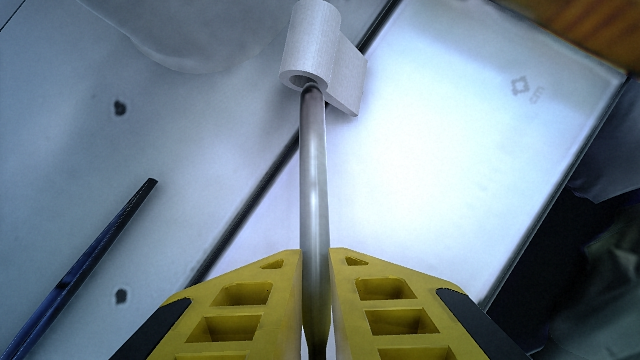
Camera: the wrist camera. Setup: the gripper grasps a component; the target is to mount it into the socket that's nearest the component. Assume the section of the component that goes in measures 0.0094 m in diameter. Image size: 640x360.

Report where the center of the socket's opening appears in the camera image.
(303, 82)

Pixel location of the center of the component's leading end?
(311, 87)

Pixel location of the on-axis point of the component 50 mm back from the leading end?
(314, 208)

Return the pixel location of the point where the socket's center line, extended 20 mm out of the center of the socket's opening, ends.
(293, 131)

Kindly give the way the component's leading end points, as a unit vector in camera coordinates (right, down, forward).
[-0.03, -0.91, 0.42]

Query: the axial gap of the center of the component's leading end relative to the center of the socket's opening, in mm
1.5 mm

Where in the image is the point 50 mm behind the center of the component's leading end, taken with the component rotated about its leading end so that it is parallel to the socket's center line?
(286, 214)

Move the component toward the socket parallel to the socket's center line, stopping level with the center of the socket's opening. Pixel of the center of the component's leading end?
(312, 84)

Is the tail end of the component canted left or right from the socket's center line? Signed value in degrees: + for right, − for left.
9

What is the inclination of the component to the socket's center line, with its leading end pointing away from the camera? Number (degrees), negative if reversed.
19
